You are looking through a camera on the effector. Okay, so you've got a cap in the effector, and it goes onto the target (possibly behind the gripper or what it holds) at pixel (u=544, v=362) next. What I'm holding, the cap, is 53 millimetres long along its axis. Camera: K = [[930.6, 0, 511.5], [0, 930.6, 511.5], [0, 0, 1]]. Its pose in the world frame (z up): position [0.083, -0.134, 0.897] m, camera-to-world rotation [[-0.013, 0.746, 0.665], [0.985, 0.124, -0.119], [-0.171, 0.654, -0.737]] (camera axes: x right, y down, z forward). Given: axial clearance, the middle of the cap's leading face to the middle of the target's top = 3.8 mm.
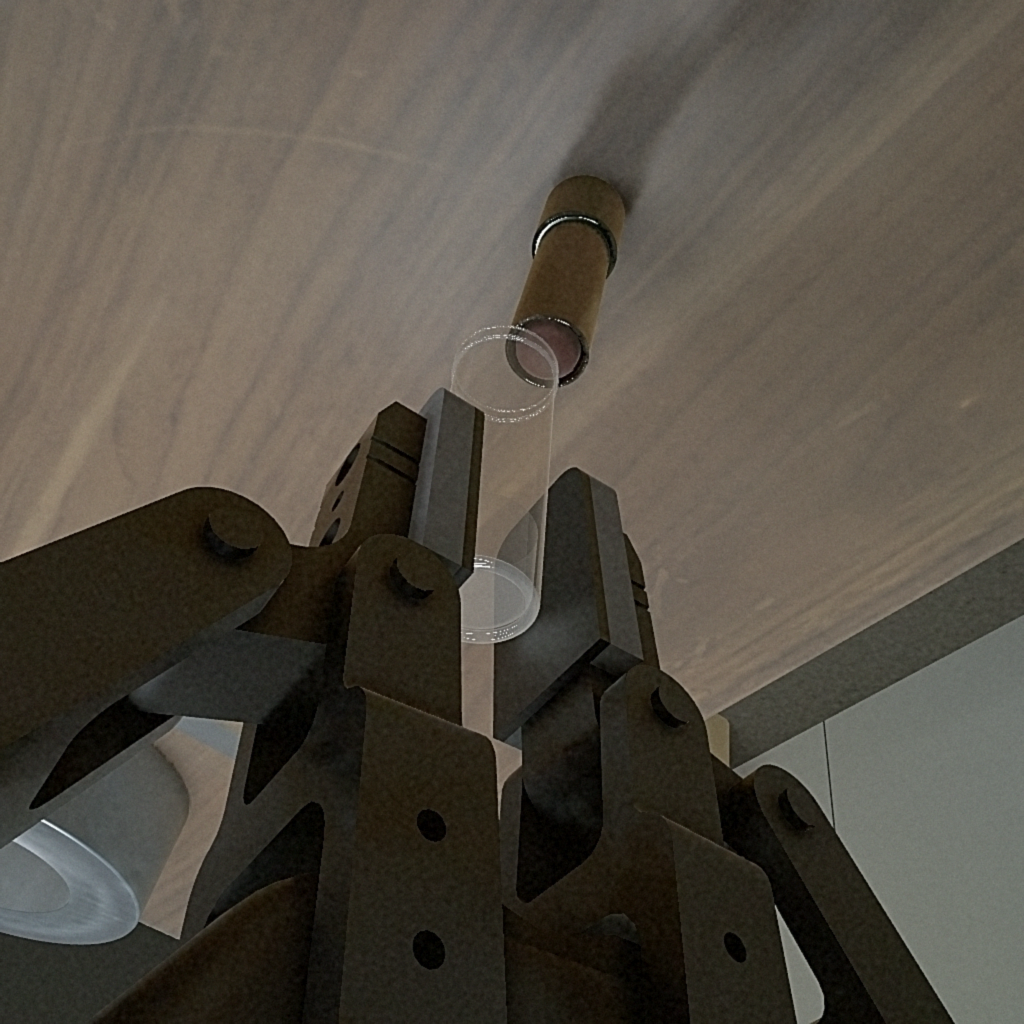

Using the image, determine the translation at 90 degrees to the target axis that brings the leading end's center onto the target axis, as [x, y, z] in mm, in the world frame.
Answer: [0.2, 6.1, 0.0]
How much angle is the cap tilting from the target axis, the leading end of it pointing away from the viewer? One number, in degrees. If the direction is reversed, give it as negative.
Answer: -1
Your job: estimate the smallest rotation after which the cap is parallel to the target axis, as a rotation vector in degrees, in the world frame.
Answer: [6, -3, 0]
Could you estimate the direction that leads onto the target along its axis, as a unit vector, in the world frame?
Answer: [0.00, 0.00, -1.00]
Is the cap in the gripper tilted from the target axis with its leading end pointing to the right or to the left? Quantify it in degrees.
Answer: Left, 6 deg
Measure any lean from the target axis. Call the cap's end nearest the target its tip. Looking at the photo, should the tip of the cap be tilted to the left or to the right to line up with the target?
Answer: To the right.
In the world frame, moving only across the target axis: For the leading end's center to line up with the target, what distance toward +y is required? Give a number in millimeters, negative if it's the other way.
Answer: +6.1
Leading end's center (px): (505, 369)
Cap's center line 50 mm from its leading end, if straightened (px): (439, 575)
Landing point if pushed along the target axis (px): (509, 358)
